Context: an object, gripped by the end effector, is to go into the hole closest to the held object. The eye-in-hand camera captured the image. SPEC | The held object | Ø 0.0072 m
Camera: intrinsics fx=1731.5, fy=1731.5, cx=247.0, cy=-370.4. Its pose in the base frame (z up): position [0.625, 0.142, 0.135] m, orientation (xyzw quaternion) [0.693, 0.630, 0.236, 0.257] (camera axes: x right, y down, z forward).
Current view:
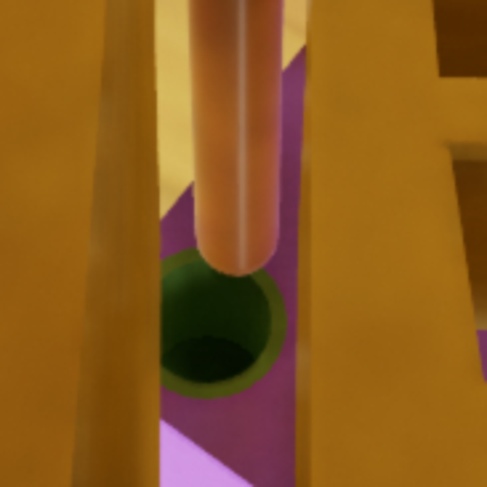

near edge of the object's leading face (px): (237, 283)
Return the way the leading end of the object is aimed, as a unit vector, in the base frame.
[1.00, -0.09, -0.02]
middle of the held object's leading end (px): (237, 247)
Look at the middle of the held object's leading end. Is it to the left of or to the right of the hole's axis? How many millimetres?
right, 2.6 mm
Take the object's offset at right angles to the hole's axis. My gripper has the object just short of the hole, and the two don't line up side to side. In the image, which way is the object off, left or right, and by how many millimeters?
Right, 2.6 mm
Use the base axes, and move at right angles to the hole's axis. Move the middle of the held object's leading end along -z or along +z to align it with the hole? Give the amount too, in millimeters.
+z, 1.7 mm
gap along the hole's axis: 9.7 mm
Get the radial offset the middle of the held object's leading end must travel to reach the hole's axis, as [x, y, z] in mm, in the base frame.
[-0.3, -2.6, 1.7]
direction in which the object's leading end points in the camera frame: [0.00, 0.75, 0.67]
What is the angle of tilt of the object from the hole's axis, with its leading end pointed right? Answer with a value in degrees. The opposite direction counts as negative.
1
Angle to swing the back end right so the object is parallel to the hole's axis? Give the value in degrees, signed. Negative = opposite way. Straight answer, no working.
1
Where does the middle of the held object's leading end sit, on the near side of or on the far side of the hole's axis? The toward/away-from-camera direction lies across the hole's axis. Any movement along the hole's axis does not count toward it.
far side
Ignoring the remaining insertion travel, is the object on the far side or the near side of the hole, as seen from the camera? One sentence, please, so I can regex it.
It is on the far side.
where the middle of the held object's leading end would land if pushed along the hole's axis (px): (236, 302)
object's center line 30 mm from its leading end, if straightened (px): (242, 42)
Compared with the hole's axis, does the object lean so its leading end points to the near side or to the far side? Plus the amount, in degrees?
far side, 1°
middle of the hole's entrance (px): (207, 320)
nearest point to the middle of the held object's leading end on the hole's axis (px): (207, 264)
